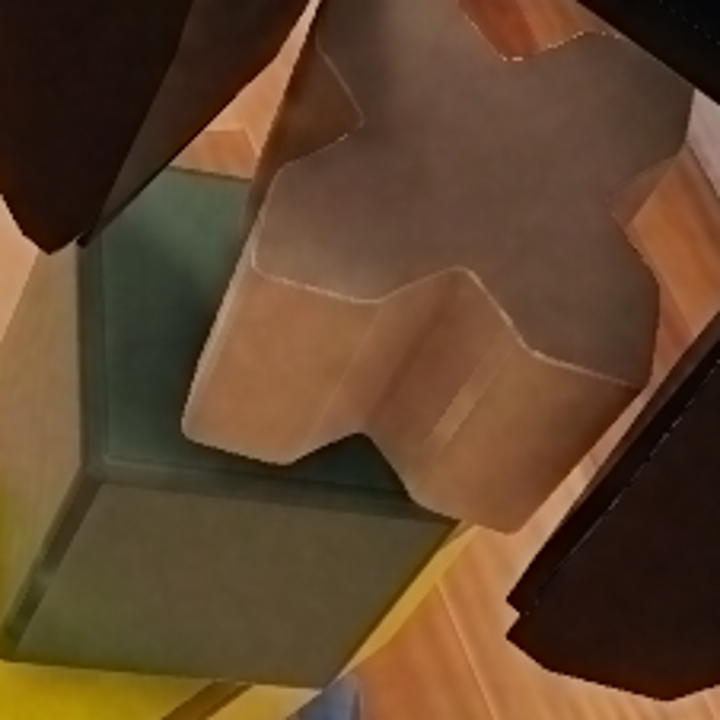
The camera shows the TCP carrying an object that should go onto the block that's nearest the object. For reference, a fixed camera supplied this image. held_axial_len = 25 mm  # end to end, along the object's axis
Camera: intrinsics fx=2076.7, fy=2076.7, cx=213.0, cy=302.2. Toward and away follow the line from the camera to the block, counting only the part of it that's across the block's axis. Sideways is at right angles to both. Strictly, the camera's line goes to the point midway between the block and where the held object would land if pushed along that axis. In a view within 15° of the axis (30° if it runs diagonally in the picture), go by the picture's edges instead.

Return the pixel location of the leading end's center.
(383, 336)
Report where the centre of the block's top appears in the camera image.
(271, 322)
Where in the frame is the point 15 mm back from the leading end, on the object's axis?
(441, 237)
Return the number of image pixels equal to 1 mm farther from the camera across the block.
10.1
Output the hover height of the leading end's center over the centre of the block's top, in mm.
6
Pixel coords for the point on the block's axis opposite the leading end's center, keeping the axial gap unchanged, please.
(299, 272)
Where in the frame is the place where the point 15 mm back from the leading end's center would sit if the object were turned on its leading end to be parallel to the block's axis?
(467, 206)
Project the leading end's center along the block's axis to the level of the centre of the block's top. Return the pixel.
(352, 385)
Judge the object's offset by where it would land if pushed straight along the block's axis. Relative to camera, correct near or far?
Far
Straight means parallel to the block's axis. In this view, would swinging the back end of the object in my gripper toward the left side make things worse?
Yes
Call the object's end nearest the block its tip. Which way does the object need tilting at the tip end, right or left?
Left
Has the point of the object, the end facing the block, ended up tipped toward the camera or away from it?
Away from it
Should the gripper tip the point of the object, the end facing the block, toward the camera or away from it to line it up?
Toward the camera
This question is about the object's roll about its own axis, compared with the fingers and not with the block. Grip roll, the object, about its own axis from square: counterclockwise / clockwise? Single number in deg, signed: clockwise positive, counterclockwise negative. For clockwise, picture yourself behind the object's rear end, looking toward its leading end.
-24
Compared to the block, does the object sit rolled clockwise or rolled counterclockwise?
clockwise
